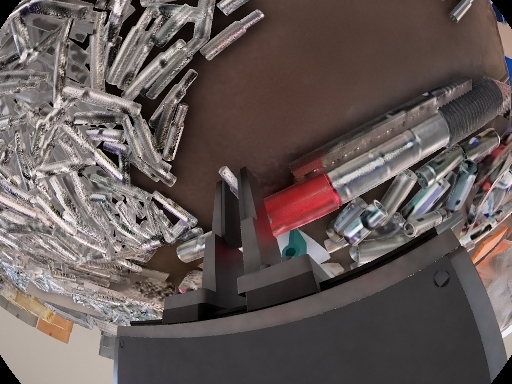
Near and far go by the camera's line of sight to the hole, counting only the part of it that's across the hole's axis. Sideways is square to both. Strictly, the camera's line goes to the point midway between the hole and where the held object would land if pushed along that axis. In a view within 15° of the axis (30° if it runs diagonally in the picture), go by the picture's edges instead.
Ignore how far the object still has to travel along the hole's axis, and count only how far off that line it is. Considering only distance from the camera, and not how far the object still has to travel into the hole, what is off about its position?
It is too far from the camera
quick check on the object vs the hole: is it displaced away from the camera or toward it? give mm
away from the camera, 2 mm
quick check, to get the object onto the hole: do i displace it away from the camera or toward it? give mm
toward the camera, 2 mm
